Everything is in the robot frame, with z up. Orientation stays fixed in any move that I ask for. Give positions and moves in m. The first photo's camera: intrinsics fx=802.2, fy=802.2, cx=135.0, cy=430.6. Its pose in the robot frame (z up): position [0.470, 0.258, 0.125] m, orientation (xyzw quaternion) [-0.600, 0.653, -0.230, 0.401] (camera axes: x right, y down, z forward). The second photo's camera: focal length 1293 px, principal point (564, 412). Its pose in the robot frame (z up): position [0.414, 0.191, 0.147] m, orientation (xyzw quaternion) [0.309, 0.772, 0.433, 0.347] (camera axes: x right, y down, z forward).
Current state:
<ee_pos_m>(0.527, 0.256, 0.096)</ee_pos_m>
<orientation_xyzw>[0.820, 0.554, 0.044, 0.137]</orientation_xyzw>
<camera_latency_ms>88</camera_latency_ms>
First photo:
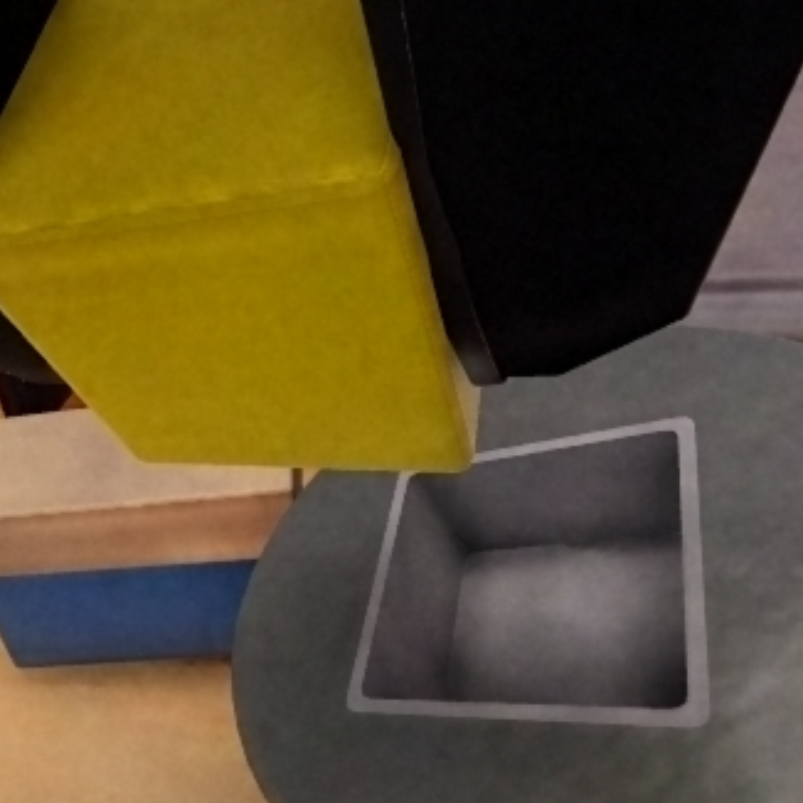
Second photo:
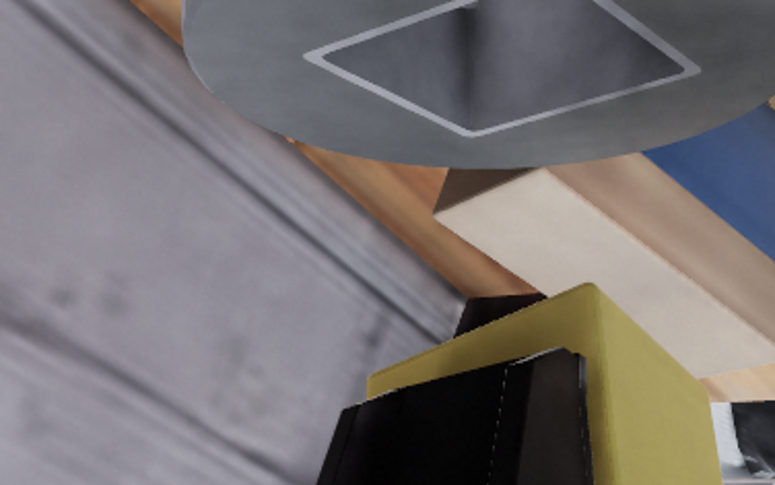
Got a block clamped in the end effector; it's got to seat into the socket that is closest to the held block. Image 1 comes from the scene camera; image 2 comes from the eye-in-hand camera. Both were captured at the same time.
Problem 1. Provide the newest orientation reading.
[0.820, 0.554, 0.044, 0.137]
